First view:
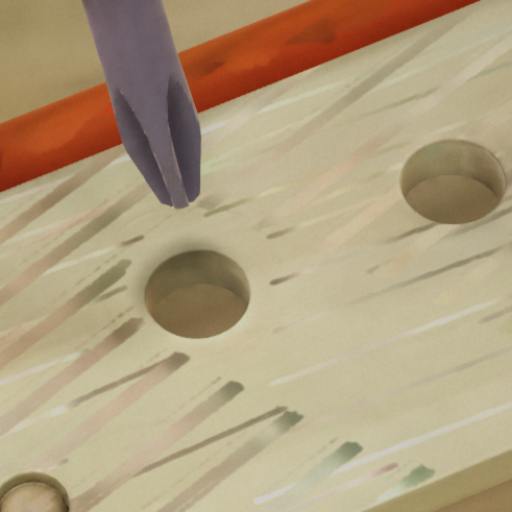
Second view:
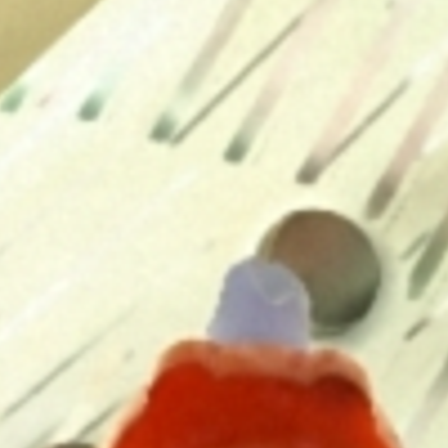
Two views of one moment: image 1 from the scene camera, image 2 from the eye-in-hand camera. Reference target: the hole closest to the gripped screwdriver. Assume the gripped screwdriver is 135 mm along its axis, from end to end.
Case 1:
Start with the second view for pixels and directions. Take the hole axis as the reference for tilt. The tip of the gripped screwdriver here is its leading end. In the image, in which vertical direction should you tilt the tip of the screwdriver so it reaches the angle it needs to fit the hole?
Down

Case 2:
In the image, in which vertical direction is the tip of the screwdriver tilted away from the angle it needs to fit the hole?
Up

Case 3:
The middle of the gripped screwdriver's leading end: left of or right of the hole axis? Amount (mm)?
Left, 0.3 mm

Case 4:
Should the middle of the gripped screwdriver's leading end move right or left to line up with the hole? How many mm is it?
Right, 0.3 mm

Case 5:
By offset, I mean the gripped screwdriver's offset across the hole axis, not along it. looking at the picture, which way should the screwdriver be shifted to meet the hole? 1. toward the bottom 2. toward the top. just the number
1

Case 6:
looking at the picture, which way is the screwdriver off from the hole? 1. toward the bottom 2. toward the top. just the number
2

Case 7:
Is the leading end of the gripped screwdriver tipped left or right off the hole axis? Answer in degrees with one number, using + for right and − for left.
-13

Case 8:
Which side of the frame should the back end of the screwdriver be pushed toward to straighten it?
Left
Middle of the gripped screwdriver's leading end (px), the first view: (181, 199)
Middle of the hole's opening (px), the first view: (197, 293)
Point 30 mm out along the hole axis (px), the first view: (184, 171)
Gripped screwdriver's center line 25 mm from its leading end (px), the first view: (137, 53)
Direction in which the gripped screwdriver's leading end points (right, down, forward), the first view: [0.27, 0.67, 0.69]
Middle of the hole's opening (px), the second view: (314, 272)
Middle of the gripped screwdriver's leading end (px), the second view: (259, 277)
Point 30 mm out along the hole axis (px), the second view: (255, 307)
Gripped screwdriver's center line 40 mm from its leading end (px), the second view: (256, 418)
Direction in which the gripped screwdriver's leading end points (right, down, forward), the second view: [0.04, -0.05, 1.00]
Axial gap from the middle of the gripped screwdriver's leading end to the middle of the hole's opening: 27.2 mm
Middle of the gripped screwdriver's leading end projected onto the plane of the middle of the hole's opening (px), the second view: (312, 249)
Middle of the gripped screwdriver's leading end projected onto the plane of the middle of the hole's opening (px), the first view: (193, 309)
